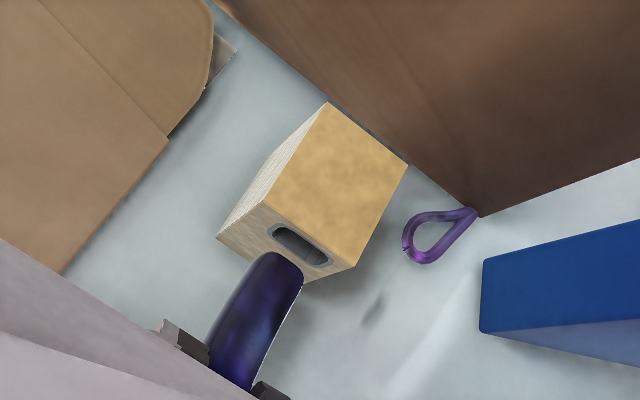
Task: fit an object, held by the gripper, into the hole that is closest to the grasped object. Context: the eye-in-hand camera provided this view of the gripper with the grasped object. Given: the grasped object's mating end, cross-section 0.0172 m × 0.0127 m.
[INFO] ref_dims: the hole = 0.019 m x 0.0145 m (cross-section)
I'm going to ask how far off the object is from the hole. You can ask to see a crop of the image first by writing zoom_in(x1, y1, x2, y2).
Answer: zoom_in(170, 180, 390, 400)
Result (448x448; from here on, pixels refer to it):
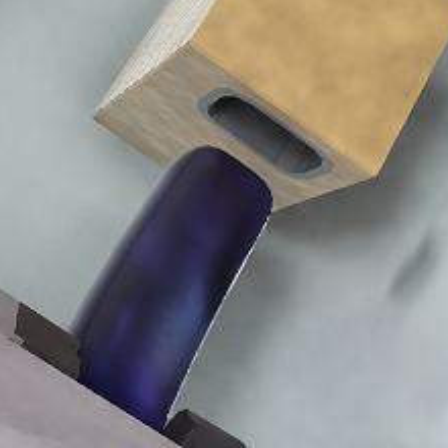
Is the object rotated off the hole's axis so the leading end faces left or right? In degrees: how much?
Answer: 1 degree left
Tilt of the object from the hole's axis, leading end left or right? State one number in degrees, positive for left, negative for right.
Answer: 1
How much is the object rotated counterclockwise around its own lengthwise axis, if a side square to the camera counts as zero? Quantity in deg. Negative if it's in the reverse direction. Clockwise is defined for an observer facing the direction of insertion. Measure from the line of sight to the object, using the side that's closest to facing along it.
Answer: -14
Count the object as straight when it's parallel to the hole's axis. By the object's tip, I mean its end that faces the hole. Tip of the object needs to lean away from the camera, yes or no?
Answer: No
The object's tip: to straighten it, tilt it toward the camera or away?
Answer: Toward, by 4°.
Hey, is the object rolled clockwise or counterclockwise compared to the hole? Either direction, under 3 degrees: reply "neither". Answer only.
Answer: neither
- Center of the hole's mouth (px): (264, 135)
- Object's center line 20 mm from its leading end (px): (169, 276)
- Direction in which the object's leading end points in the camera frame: [0.43, -0.75, 0.50]
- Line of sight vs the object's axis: 67 degrees
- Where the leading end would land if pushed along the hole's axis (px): (254, 130)
